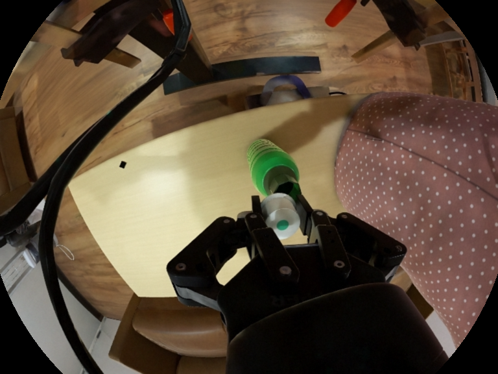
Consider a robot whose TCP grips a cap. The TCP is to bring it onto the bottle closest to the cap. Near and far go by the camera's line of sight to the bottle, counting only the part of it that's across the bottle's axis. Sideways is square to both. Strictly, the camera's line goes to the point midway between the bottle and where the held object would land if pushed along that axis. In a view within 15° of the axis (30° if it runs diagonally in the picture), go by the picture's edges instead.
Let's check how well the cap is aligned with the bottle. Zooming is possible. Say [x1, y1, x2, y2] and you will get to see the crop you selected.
[240, 140, 340, 240]
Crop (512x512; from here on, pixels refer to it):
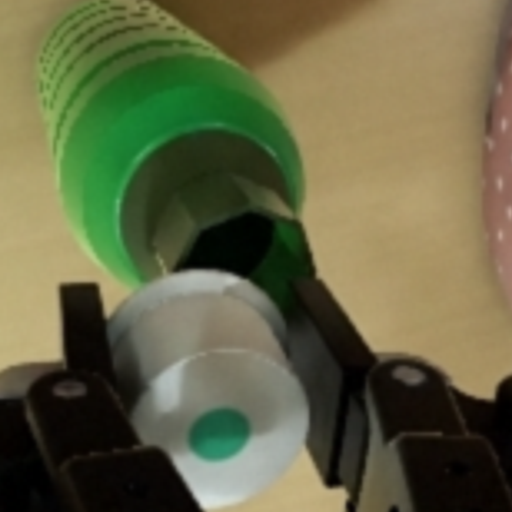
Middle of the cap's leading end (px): [190, 361]
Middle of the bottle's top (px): [244, 277]
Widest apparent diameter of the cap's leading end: 202 px
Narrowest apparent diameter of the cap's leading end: 172 px
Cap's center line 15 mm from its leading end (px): [209, 406]
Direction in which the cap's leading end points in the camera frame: [-0.06, -0.38, 0.92]
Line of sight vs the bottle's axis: 28.1°
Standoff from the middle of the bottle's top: 14.7 mm
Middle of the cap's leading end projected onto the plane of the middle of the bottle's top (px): [175, 324]
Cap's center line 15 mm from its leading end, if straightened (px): [208, 405]

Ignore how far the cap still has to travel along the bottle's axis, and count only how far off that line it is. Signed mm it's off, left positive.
15.8 mm

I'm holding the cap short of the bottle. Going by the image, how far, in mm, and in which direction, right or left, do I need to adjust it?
15.8 mm, right

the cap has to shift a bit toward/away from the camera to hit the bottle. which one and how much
toward, 2.1 mm

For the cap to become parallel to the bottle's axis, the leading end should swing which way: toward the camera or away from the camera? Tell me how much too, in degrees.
Away, 0.9°
